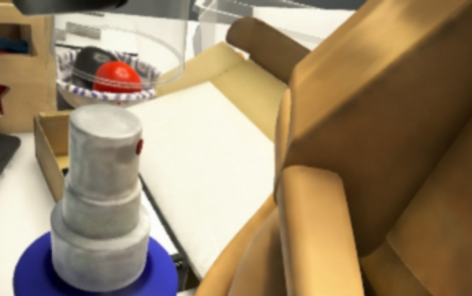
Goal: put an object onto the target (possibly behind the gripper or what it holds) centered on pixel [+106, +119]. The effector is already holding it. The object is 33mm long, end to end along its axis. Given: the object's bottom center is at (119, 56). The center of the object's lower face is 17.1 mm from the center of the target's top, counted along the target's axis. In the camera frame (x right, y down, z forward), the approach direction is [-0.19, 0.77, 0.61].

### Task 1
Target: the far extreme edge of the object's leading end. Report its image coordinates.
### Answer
(120, 30)
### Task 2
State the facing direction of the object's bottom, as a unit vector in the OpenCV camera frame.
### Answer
[-0.21, 0.71, 0.67]
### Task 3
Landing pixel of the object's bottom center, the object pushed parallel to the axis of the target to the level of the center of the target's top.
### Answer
(114, 129)
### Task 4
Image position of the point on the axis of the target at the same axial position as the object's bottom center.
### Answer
(110, 46)
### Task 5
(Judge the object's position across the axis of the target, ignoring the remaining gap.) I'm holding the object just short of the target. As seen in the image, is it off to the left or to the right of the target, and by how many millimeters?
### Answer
To the right, 2 mm
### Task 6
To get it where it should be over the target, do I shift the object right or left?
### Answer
left
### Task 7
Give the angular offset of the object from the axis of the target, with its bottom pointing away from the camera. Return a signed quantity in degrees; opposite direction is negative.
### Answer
+5
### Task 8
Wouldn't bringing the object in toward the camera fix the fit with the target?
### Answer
No
